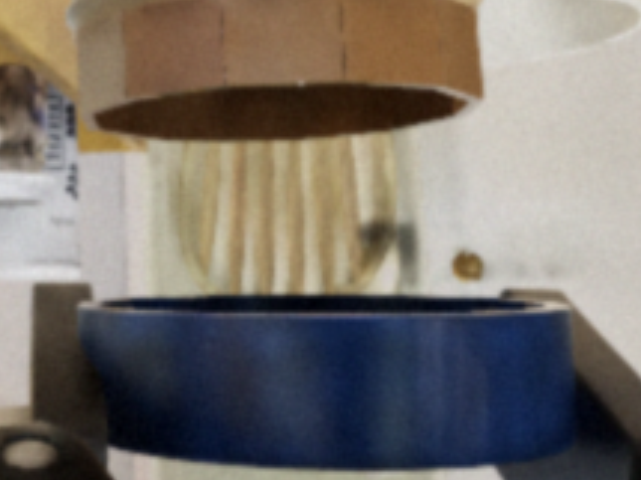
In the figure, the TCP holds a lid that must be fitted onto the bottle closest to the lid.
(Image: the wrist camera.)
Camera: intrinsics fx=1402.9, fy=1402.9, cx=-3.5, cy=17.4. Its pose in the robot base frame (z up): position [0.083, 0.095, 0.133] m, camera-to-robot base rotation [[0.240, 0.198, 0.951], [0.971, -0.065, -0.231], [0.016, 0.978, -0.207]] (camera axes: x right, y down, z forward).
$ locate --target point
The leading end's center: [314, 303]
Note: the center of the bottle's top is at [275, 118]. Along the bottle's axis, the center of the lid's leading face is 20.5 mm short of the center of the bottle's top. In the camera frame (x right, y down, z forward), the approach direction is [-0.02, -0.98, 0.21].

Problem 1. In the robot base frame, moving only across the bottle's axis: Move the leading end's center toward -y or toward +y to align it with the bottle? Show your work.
Move to the right ≈ -3.1 mm, along [0.03, 1.00, 0.00]
Move away from the viewer ≈ 3.9 mm, along [1.00, -0.03, 0.00]
y: -3.1 × 1.0 + 3.9 × -0.03 = -3.2 mm
Final answer: -y
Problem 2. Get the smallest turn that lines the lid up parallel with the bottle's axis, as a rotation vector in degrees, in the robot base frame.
[-1, -3, 0]
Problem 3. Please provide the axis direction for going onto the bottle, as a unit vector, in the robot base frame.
[0.00, 0.00, -1.00]
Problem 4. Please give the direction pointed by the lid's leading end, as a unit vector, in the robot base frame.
[-0.05, 0.02, -1.00]
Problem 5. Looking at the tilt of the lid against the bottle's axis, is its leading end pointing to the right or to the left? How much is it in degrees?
Right, 1 deg
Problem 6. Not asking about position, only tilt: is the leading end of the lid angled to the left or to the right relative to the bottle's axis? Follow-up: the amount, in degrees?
Right, 1 deg
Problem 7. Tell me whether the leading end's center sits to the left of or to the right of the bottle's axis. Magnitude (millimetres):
Right, 3.1 mm
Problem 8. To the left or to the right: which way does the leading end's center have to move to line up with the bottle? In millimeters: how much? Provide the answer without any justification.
Left, 3.1 mm
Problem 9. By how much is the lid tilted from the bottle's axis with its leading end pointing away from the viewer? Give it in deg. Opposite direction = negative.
-3
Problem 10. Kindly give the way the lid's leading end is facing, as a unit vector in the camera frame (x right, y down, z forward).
[-0.01, -0.99, 0.16]
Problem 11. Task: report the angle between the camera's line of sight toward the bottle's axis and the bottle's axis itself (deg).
82 deg
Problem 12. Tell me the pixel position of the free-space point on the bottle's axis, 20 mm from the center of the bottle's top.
[285, 299]
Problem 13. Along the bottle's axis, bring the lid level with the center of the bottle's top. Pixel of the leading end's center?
[303, 112]
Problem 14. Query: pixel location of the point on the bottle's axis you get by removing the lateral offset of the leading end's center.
[285, 304]
